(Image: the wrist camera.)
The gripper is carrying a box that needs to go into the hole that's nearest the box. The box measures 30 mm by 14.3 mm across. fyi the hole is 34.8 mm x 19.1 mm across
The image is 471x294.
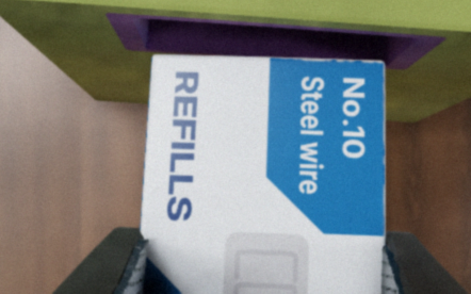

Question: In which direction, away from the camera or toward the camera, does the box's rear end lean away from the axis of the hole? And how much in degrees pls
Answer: Toward, 1°
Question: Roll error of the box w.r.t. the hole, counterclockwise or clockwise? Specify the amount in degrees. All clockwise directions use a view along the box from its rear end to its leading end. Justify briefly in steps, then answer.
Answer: Across its leading end, its midline runs from (159, 63) to (378, 70)
Matched to the hole, that would run from (158, 61) to (377, 71)
So it's rolled about 4° counterclockwise
Answer: Counterclockwise, 4°
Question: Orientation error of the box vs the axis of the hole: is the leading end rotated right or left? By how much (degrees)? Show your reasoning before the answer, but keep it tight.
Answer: Leading end at (268, 66)
20 mm back along its center line: (263, 217)
If it were straight, that would be at (259, 216)
The difference has a component of 4.2 px right
At about 7.66 px/mm, that's 4.2 / 7.66 = 0.5 mm
Its rear end leans asin(0.5 / 20) = 1° that way, so its leading end points left
Answer: Left, 1°
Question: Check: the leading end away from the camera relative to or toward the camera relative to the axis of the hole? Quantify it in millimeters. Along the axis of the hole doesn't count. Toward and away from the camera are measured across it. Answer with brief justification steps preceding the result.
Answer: Leading end at (268, 66), hole at (271, 44)
Gap along the axis ≈ 2.4 mm
Pushed straight in, it lands at (269, 49)
Its miss has a component of 6.0 px away from the camera
Scale that way ≈ 1.56 px/mm
Offset = 6.0 / 1.56 = 3.8 mm
Answer: Away, 3.8 mm
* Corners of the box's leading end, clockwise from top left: (150, 52), (386, 59), (372, 79), (166, 73)
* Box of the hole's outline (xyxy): [131, 16, 420, 66]
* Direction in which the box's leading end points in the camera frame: [0.04, -0.97, 0.23]
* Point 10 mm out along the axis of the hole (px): (266, 119)
